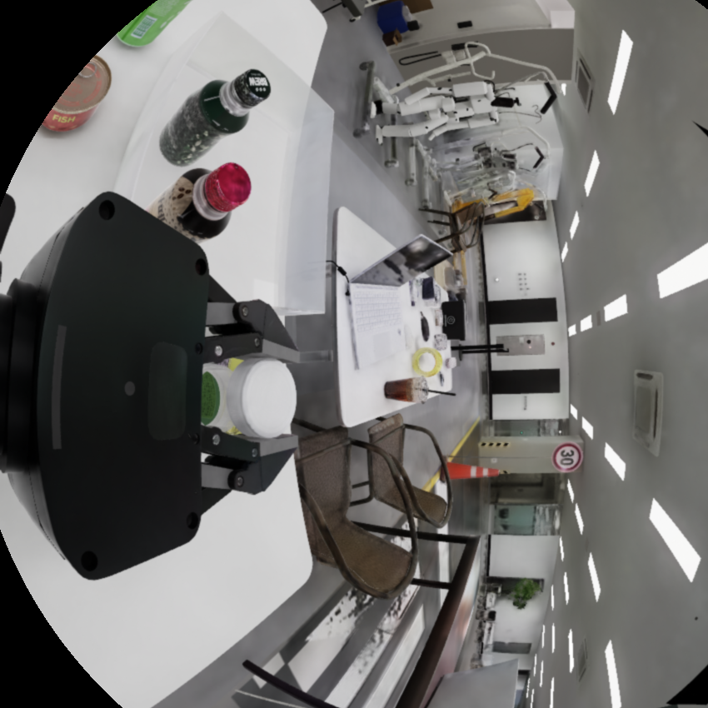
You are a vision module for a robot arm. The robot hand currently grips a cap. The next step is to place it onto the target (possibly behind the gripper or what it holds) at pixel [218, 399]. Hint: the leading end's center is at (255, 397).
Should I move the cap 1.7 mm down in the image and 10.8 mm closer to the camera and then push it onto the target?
Yes. It's already straight, so go ahead.
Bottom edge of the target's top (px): (218, 433)
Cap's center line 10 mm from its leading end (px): (269, 398)
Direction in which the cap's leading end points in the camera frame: [-0.96, 0.03, 0.28]
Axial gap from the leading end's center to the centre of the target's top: 18.2 mm
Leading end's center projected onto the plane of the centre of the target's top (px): (234, 396)
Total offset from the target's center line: 10.9 mm
